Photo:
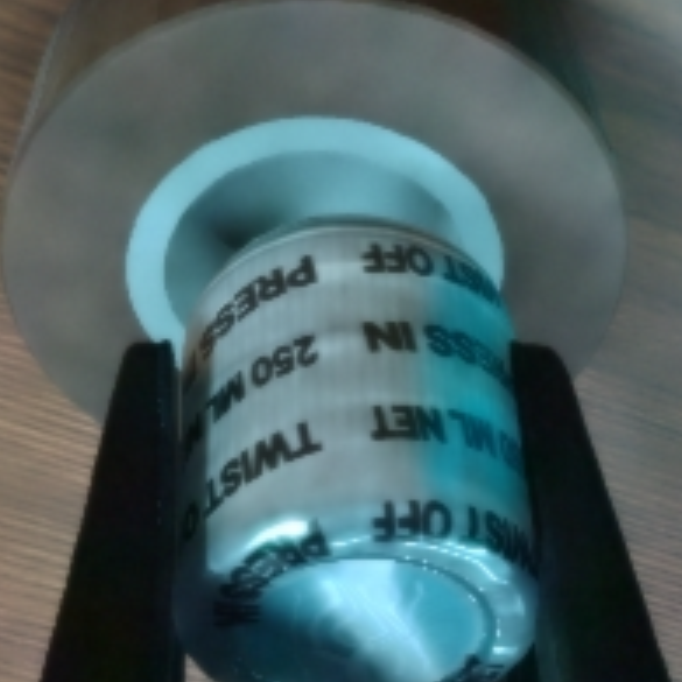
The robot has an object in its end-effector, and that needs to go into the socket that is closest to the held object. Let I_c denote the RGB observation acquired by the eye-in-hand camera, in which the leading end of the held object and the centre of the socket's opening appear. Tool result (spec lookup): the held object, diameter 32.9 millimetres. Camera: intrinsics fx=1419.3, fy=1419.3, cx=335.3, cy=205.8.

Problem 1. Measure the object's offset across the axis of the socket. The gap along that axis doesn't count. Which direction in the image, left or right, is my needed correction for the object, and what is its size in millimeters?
Left, 3.3 mm

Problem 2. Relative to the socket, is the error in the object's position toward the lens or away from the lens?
Toward the lens

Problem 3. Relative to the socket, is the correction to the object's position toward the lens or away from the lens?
Away from the lens

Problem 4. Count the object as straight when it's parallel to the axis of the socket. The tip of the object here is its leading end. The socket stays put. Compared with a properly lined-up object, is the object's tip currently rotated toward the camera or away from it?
The tip is rotated 5° toward the camera.
